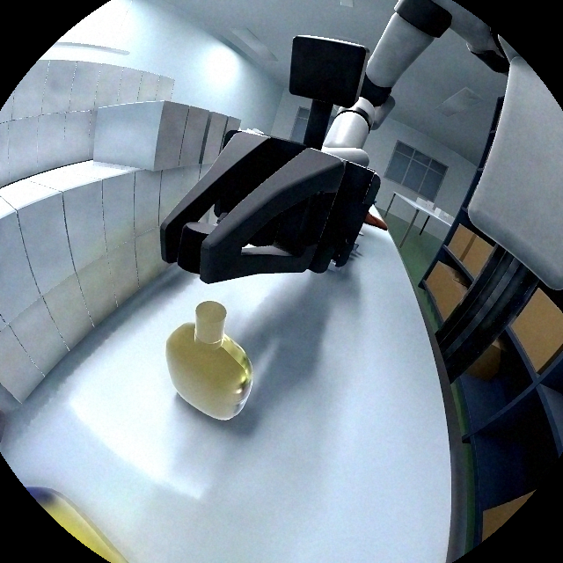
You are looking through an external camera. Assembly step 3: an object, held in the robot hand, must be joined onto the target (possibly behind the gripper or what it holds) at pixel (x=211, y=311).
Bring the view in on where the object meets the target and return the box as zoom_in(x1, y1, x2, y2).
zoom_in(120, 220, 270, 370)
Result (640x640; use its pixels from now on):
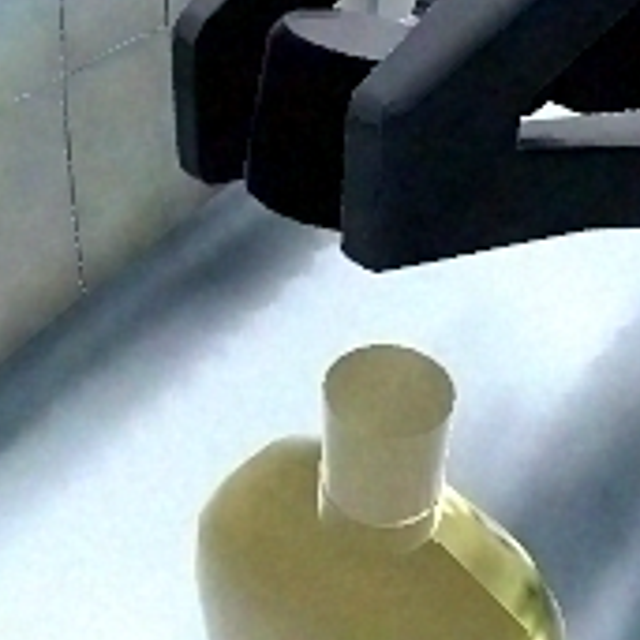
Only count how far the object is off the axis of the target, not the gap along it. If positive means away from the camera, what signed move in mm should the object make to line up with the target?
-9 mm
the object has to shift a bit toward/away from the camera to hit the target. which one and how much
toward, 9 mm
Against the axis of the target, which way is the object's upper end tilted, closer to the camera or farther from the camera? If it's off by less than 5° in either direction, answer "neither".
Farther
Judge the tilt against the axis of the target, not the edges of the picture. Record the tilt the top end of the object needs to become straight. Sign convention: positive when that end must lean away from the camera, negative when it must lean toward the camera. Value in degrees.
-9°
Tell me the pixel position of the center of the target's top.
(389, 389)
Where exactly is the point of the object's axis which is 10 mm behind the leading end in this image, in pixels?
(354, 81)
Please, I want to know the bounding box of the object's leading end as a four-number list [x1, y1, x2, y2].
[241, 156, 417, 237]
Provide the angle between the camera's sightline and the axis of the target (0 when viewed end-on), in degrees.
46
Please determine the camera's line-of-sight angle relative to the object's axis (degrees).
65
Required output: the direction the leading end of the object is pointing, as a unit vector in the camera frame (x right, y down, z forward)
[-0.33, 0.86, 0.39]
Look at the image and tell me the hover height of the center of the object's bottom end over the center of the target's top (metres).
0.013
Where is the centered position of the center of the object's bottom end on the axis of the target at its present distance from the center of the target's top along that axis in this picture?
(402, 264)
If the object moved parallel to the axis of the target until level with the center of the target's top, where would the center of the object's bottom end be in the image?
(323, 317)
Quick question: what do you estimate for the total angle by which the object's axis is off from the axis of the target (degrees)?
11
